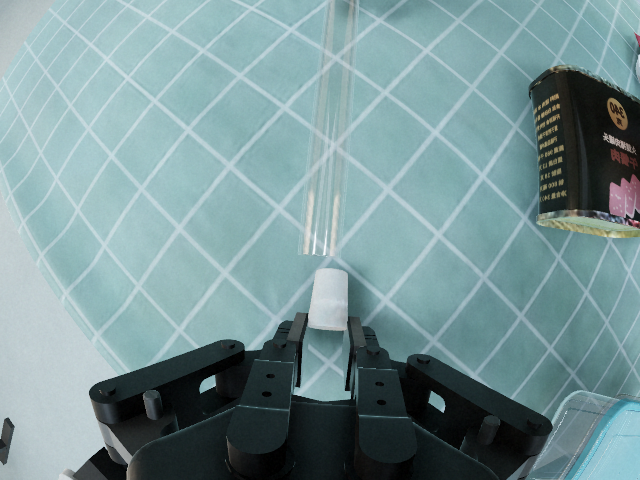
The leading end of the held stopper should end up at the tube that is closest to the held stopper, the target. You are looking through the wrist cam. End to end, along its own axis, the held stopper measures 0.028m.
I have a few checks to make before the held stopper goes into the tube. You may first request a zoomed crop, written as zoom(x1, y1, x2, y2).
zoom(270, 230, 390, 350)
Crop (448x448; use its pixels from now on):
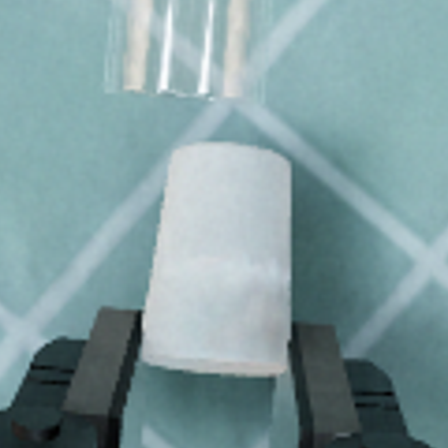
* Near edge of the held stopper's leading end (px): (233, 141)
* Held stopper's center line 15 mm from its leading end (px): (221, 268)
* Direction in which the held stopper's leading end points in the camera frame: [0.09, -0.93, 0.36]
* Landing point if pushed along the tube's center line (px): (236, 100)
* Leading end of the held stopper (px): (230, 158)
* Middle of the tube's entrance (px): (183, 97)
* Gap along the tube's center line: 8 mm
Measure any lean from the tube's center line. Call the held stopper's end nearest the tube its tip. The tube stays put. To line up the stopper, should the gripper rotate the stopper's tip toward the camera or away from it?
Rotate the tip 19° toward the camera.
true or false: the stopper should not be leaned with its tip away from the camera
true
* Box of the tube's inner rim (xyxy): [110, 90, 256, 104]
